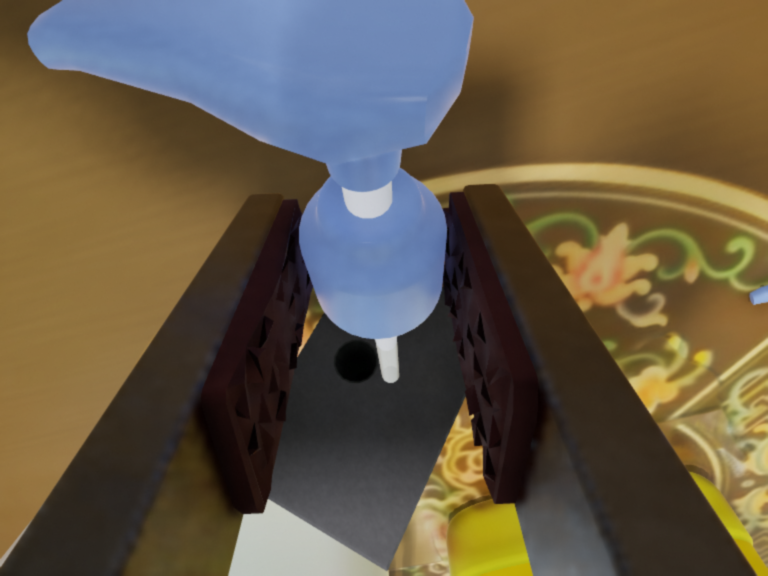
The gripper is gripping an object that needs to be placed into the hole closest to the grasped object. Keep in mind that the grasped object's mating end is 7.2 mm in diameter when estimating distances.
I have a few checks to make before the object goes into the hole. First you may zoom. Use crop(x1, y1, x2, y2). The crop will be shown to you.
crop(310, 310, 510, 510)
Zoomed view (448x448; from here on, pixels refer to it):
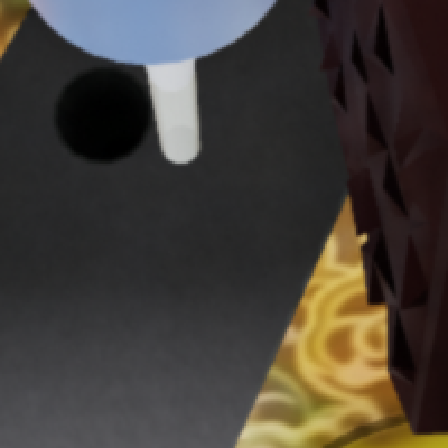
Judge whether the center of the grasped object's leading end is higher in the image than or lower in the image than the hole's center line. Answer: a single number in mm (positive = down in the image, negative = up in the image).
4.8
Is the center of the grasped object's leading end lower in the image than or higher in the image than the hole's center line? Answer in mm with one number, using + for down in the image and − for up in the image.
4.8
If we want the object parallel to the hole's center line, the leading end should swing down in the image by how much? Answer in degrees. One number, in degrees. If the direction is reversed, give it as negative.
-2
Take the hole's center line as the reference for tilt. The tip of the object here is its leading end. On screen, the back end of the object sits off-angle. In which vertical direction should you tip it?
Down
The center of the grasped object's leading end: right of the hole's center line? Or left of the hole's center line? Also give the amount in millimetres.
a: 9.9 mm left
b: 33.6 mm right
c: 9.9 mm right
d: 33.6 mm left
c
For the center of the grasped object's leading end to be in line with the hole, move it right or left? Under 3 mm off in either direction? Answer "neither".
Left
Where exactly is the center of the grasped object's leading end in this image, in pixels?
(180, 144)
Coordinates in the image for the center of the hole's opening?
(103, 114)
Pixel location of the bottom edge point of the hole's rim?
(101, 160)
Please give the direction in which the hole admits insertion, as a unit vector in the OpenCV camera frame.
[0.04, 0.40, 0.91]
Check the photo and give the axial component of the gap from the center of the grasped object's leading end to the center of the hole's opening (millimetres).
3.7
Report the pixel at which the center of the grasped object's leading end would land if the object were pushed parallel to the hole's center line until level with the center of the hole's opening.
(181, 151)
